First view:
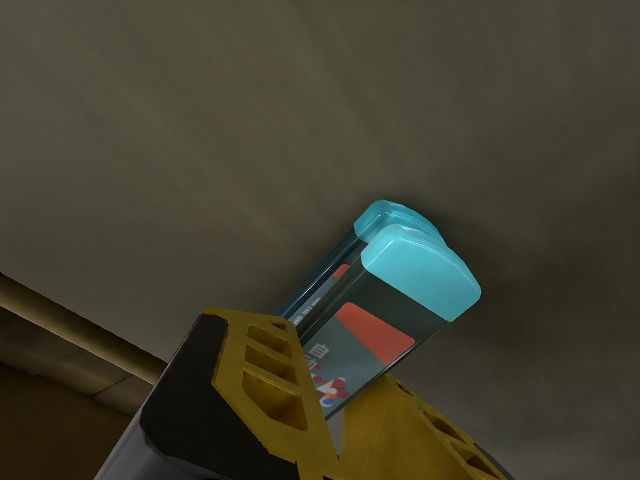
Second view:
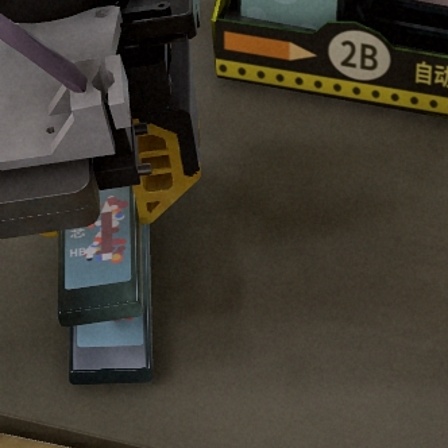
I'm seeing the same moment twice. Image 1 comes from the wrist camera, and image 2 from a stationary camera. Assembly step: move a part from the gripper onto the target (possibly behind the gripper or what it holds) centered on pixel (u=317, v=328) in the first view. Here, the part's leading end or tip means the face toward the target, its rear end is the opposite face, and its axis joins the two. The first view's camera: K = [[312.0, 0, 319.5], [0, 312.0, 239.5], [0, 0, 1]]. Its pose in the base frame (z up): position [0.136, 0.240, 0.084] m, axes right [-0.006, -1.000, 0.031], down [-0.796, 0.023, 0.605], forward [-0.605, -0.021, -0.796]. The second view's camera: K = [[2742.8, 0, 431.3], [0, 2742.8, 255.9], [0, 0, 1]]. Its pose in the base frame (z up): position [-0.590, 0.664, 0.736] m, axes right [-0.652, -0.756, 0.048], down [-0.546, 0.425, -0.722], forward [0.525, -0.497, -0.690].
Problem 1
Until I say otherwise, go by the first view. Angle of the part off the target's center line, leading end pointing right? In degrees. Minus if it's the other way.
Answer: 4
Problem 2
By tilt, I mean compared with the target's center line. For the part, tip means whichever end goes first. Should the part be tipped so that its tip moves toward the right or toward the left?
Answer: Its tip should move toward the left.
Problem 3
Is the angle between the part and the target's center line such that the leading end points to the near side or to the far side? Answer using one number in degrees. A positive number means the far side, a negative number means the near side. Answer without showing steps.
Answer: 9
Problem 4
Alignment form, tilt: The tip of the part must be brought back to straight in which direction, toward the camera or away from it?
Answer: The tip must be brought back 9° toward the camera.
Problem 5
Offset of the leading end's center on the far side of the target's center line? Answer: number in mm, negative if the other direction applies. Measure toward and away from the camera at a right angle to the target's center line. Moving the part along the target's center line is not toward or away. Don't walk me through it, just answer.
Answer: -4
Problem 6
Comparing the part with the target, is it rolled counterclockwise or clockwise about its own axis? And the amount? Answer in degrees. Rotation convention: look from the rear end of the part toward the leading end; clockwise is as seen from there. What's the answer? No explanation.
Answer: 0°
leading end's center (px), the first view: (318, 361)
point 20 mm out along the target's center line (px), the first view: (319, 377)
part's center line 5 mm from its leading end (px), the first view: (317, 373)
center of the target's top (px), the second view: (109, 262)
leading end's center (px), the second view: (101, 226)
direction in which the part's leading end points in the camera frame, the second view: [0.10, 0.76, 0.64]
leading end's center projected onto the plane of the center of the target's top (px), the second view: (103, 257)
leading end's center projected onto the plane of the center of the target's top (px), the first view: (317, 321)
